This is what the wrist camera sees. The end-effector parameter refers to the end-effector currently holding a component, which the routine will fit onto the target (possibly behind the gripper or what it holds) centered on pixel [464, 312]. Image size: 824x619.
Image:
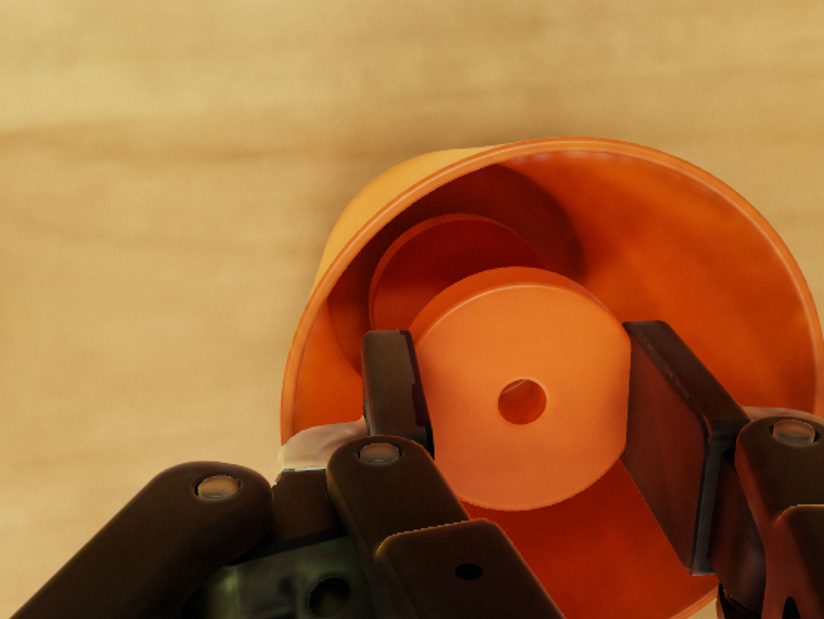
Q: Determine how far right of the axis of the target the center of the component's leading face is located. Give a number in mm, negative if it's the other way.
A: -1.5
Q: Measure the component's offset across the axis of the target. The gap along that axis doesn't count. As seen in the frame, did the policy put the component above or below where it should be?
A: Above
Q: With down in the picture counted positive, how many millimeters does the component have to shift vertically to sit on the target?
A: 1.0 mm
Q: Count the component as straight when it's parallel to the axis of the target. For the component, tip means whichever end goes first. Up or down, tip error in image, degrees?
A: Up 3°
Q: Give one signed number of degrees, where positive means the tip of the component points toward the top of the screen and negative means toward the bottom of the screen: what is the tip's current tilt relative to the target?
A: 3
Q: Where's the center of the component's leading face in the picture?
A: [509, 378]
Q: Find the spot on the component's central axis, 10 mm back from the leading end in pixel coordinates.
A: [521, 401]
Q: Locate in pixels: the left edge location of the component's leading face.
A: [392, 379]
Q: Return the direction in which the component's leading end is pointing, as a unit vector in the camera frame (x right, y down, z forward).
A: [-0.04, -0.32, 0.95]
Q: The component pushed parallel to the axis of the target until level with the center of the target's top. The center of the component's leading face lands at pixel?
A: [457, 307]
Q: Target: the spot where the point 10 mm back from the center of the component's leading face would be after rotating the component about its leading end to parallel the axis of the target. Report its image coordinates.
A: [523, 398]
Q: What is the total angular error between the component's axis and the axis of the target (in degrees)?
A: 3
